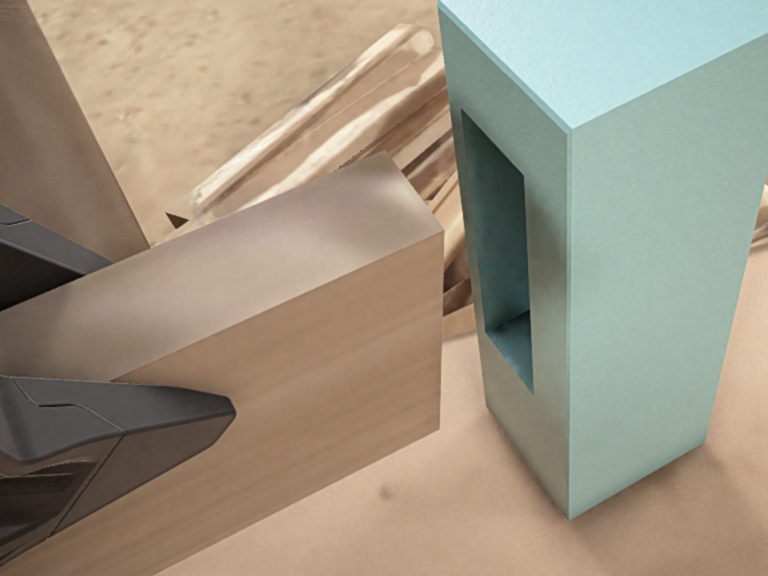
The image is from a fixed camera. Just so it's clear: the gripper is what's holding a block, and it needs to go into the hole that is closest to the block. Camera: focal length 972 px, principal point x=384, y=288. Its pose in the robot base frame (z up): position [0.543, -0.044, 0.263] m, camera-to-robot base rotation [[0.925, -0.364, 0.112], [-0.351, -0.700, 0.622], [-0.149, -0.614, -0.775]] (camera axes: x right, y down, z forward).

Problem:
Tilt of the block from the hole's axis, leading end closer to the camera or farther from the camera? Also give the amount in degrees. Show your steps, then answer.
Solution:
If it were straight, the block would be seen about 78° from end-on
It's seen about 74° from end-on
Its rear end leans 78 - 74 = 4° closer to the camera, so its leading end points farther from the camera
Answer: Farther, 4 deg
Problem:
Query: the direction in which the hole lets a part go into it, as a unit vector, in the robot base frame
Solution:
[0.99, 0.12, 0.00]
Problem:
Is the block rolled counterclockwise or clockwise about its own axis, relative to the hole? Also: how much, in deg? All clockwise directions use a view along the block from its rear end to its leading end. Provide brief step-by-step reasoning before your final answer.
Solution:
Across its leading end, its midline runs from x=391, y=270 to x=441, y=344
Matched to the hole, that would run from x=391, y=273 to x=441, y=342
So it's rolled about 5° clockwise
Answer: Clockwise, 5 deg
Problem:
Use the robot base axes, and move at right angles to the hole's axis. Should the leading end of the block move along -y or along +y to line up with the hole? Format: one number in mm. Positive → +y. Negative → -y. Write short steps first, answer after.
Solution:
Move down in the image ≈ 1.0 mm, along [0.10, -0.80, -0.59]
Move farther from the camera ≈ 3.5 mm, along [-0.07, 0.58, -0.81]
y: 1.0 × -0.8 + 3.5 × 0.58 = 1.2 mm
Answer: 1.2
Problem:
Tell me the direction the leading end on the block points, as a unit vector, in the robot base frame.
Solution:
[0.99, 0.13, -0.07]
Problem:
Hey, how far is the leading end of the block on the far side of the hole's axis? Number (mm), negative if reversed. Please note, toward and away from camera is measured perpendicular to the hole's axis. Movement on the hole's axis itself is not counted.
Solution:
-3.5
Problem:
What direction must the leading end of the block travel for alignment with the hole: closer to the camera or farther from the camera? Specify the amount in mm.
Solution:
Farther, 3.5 mm
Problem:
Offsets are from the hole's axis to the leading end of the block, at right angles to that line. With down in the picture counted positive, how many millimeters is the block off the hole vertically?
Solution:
-1.0 mm
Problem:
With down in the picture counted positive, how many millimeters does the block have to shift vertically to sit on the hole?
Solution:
1.0 mm
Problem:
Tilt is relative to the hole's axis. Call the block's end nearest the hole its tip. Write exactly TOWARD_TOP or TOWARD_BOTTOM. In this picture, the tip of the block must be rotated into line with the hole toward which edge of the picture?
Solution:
TOWARD_TOP
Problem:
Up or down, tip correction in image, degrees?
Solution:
Up 2°
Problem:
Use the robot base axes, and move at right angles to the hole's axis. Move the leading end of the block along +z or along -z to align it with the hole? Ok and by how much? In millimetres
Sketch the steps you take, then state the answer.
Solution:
Move down in the image ≈ 1.0 mm, along [0.10, -0.80, -0.59]
Move farther from the camera ≈ 3.5 mm, along [-0.07, 0.58, -0.81]
z: 1.0 × -0.59 + 3.5 × -0.81 = -3.4 mm
Answer: -z, 3.4 mm
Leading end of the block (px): x=415, y=306
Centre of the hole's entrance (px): x=501, y=267
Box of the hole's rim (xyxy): [460, 107, 534, 396]
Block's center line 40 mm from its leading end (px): x=251, y=383
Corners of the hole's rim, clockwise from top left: x=460, y=107, x=523, y=175, x=534, y=396, x=485, y=332
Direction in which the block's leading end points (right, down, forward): [0.88, -0.41, 0.25]
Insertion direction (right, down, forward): [0.88, -0.44, 0.18]
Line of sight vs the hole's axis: 73 deg
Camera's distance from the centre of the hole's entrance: 22.6 cm
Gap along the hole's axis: 22.8 mm
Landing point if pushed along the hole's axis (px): x=503, y=261
